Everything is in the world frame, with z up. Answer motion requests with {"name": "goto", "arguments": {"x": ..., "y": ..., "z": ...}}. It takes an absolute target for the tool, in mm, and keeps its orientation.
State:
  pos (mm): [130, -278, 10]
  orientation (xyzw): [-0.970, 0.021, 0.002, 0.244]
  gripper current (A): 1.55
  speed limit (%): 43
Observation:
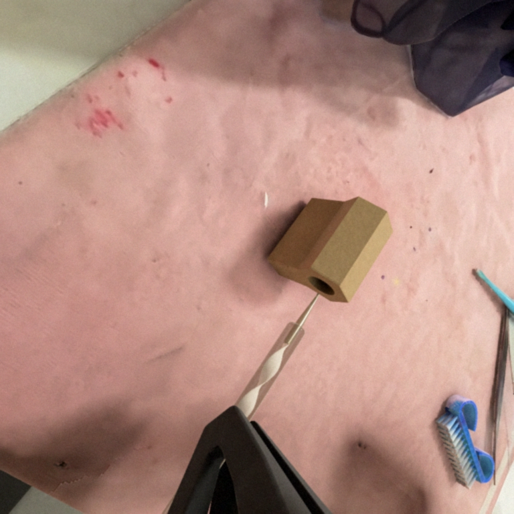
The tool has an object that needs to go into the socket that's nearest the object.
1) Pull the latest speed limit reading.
43%
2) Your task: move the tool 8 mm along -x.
{"name": "goto", "arguments": {"x": 122, "y": -278, "z": 10}}
